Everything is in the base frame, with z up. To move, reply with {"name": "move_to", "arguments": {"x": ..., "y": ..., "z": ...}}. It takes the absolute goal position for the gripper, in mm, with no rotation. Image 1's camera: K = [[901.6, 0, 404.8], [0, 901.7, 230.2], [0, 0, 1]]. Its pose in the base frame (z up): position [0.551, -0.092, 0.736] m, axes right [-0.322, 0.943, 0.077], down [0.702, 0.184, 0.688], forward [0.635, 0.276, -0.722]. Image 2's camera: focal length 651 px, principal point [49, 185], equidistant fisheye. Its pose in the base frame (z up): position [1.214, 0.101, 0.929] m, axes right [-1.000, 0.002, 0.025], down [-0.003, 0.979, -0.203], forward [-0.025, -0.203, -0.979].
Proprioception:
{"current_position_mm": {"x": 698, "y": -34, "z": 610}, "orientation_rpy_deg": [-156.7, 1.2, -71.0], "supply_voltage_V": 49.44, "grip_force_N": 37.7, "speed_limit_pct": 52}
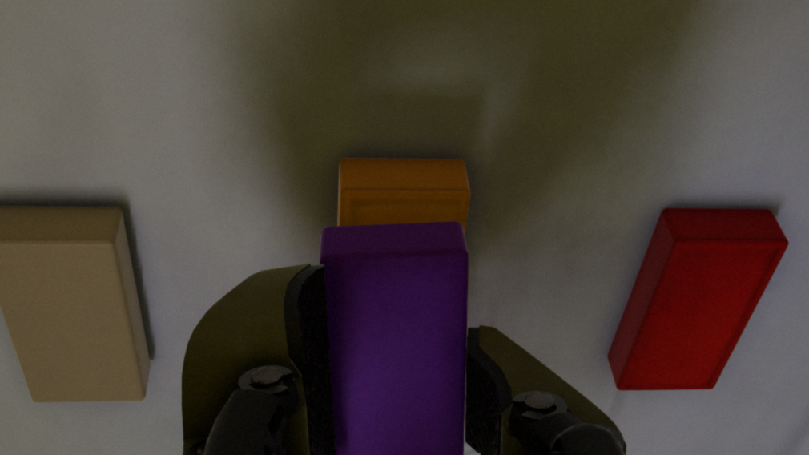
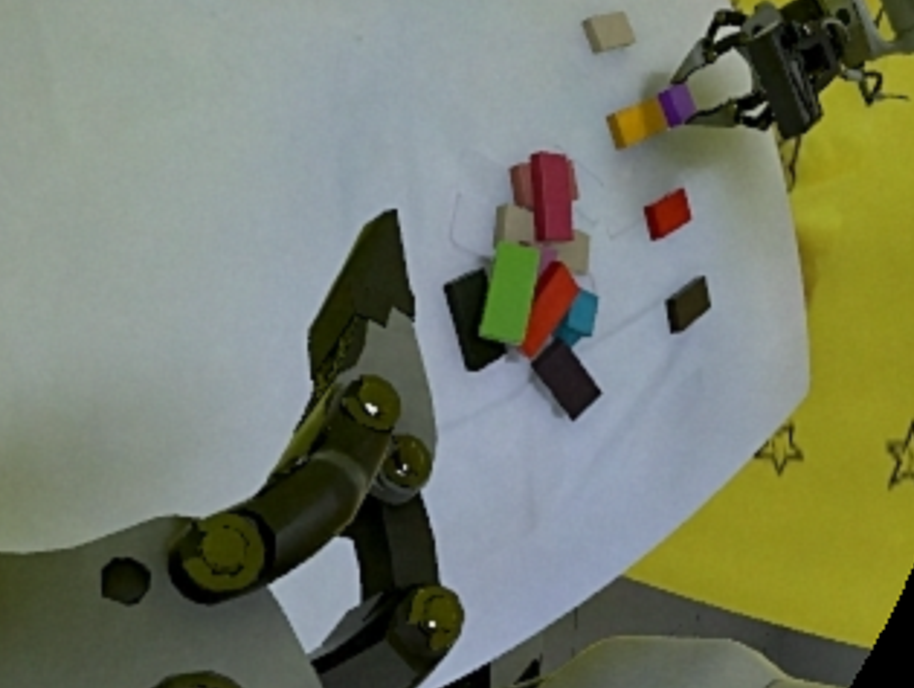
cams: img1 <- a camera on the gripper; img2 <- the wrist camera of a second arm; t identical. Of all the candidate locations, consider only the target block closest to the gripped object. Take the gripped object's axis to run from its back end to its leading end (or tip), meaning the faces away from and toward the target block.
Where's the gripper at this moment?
{"x": 698, "y": -34, "z": 610}
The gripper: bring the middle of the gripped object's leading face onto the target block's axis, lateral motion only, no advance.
{"name": "move_to", "arguments": {"x": 716, "y": -27, "z": 610}}
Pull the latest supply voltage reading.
49.44 V
